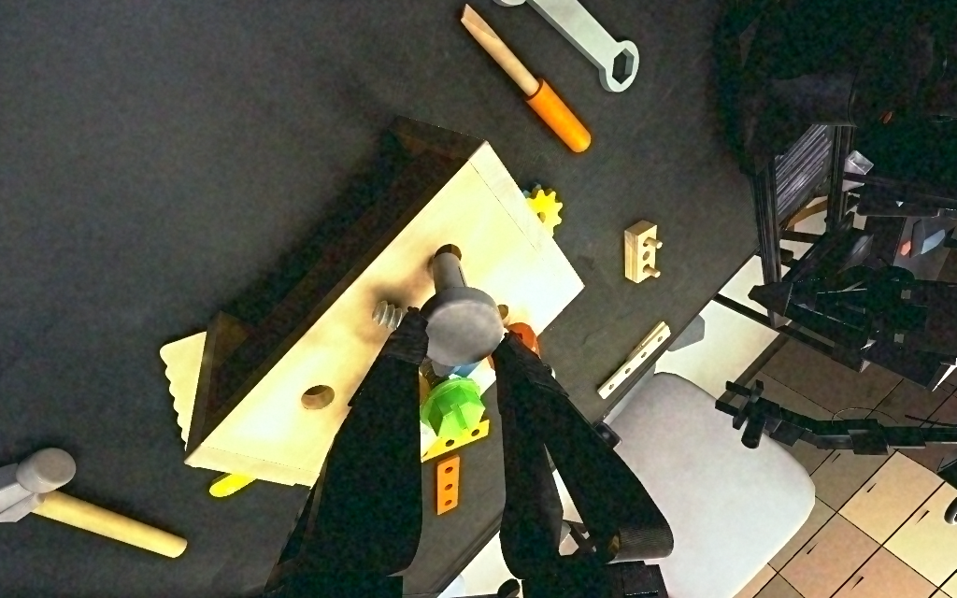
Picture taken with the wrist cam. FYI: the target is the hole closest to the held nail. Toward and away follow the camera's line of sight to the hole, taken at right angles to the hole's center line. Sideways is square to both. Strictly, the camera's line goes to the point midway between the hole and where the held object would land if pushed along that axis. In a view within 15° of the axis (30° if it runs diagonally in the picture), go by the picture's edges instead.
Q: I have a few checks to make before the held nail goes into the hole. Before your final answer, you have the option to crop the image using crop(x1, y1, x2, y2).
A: crop(370, 220, 530, 380)
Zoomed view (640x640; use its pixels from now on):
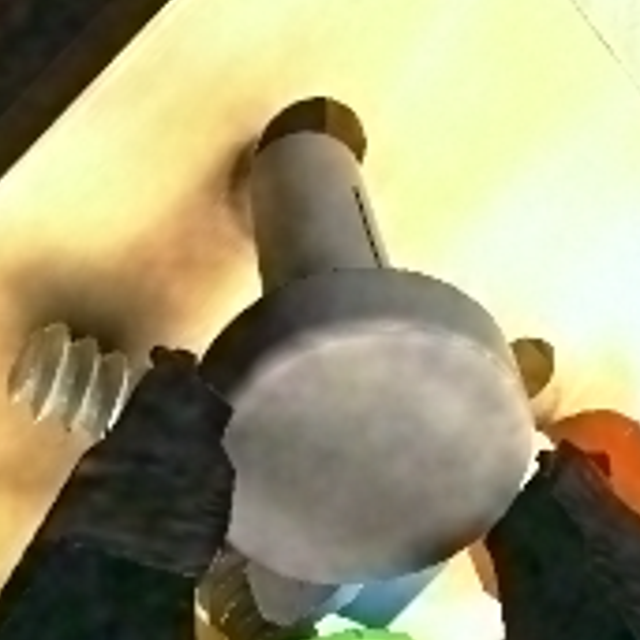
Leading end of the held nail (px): (304, 181)

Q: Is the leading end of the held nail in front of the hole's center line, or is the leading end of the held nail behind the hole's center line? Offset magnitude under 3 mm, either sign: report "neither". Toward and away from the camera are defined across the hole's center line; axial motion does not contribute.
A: neither

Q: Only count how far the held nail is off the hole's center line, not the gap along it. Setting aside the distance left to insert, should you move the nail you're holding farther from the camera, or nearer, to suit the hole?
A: Farther

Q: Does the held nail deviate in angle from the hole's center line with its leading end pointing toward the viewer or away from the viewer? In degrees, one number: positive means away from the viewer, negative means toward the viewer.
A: 9

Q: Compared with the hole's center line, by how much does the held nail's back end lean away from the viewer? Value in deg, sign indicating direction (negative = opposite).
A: -9
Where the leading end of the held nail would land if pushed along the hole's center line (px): (285, 162)
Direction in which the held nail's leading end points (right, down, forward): [-0.18, -0.56, 0.81]

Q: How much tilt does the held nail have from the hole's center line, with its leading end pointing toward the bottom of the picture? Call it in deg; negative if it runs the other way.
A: -16

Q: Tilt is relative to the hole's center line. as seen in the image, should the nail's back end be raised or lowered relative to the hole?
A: it should be raised.
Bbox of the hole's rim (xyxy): [254, 98, 365, 208]

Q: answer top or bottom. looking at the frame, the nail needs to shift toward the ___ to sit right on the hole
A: top

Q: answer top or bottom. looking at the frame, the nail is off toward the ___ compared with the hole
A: bottom
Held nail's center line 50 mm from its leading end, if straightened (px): (513, 381)
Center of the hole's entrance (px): (310, 154)
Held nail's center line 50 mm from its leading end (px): (362, 434)
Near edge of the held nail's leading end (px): (268, 143)
